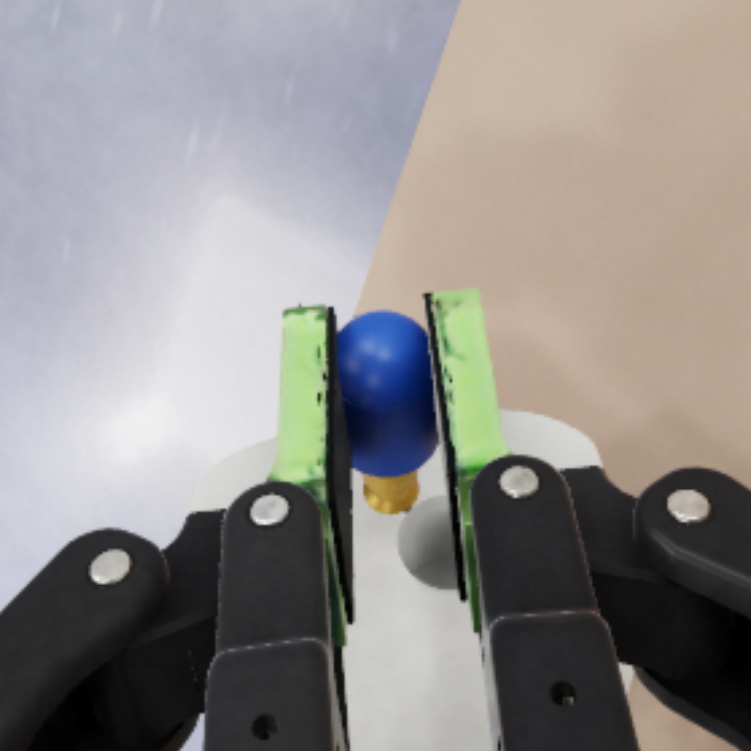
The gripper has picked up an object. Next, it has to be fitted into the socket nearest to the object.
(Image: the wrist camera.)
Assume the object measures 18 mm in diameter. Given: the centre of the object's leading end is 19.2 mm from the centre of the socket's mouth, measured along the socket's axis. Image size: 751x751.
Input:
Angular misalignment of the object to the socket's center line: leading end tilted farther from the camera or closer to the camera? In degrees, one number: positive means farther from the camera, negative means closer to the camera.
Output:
0

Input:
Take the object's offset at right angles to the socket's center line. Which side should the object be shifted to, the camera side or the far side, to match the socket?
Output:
The far side, 3 mm.

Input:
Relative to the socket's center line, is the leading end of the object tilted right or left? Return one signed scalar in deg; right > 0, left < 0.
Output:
0

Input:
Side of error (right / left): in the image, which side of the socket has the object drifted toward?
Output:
Left
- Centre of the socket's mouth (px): (448, 540)
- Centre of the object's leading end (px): (391, 495)
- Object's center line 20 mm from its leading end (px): (386, 425)
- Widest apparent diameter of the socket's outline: 104 px
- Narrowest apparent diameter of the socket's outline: 94 px
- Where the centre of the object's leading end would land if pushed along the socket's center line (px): (394, 553)
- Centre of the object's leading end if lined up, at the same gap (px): (448, 482)
